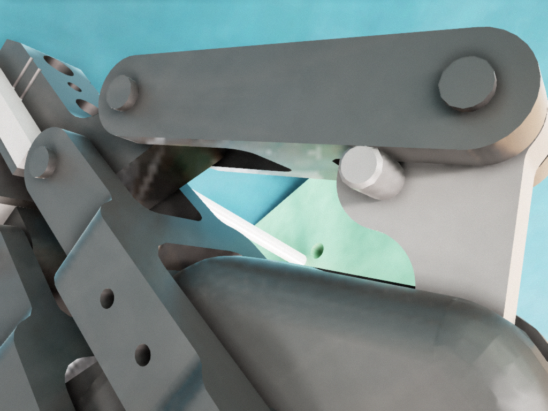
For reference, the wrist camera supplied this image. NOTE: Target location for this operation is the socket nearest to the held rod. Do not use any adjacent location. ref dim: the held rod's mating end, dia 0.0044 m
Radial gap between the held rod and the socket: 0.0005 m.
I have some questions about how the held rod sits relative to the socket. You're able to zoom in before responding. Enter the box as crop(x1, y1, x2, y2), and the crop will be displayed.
crop(230, 180, 350, 300)
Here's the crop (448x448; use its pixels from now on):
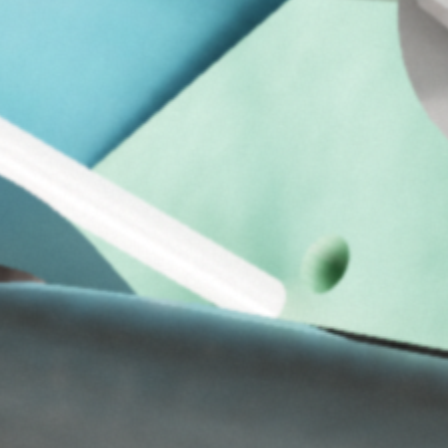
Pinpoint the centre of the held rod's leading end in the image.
(271, 306)
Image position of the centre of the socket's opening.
(324, 263)
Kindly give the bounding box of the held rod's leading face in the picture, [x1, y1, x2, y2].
[253, 282, 289, 330]
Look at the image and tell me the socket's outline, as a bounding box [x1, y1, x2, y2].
[300, 233, 349, 293]
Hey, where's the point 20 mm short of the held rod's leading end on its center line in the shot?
(90, 201)
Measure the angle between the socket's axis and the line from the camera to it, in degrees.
47 deg
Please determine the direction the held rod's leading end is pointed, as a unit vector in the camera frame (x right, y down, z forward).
[0.74, 0.47, 0.48]
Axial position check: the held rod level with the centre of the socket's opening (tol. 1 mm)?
yes
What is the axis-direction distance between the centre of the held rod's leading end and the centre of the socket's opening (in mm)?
0.3 mm
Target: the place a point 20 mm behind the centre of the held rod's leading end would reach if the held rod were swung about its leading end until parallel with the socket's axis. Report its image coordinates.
(100, 219)
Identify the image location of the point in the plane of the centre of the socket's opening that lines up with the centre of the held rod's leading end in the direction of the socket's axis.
(273, 307)
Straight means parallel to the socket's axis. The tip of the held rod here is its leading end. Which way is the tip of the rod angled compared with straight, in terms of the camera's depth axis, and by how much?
Toward the camera, 7°
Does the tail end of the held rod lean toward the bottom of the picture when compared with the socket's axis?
no
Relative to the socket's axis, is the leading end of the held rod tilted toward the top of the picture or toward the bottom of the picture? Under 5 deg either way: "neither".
neither
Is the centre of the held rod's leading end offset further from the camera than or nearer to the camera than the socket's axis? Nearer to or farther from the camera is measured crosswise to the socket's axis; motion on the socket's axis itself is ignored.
further
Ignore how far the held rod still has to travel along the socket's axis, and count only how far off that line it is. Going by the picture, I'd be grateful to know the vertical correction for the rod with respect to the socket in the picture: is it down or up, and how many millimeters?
Up, 5.2 mm
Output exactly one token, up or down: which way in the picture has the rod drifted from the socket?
down
